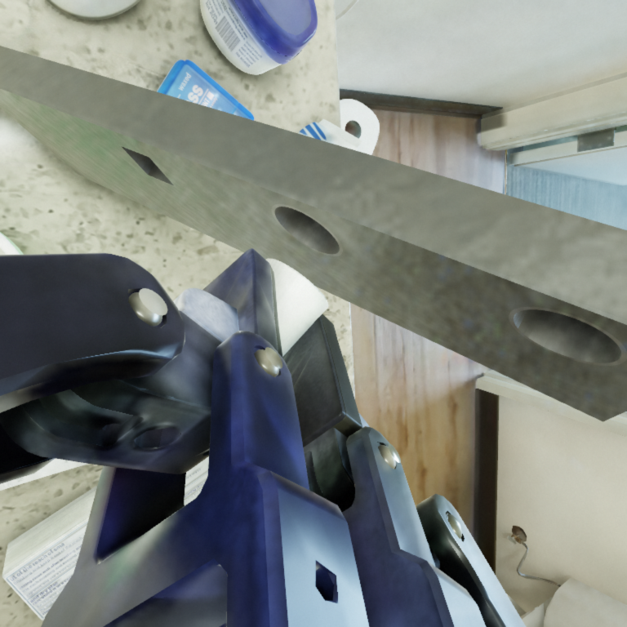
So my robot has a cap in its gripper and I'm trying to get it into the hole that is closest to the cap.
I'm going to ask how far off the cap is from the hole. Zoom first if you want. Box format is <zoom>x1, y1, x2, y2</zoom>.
<zoom>250, 160, 430, 340</zoom>
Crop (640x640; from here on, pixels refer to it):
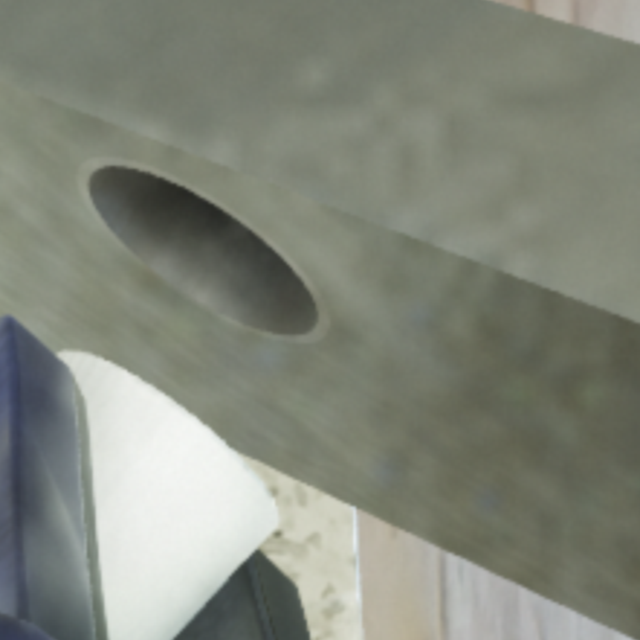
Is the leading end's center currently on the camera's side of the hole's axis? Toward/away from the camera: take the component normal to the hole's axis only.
yes
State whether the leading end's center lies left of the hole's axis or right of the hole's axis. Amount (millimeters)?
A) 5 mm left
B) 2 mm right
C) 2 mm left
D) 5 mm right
D
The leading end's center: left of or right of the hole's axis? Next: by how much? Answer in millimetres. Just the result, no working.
right, 5 mm
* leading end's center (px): (170, 436)
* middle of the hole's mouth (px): (202, 255)
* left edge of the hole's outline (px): (88, 178)
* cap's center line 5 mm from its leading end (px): (127, 493)
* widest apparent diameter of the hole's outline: 270 px
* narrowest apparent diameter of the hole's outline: 90 px
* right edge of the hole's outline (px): (313, 329)
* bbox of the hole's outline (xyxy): [88, 166, 317, 335]
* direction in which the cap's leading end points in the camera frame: [0.59, -0.79, 0.18]
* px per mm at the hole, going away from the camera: 4.6
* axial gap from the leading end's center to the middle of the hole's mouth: 14 mm
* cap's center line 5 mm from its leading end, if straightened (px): (131, 496)
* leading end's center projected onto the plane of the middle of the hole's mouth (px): (276, 270)
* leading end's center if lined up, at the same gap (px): (99, 412)
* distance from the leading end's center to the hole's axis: 8 mm
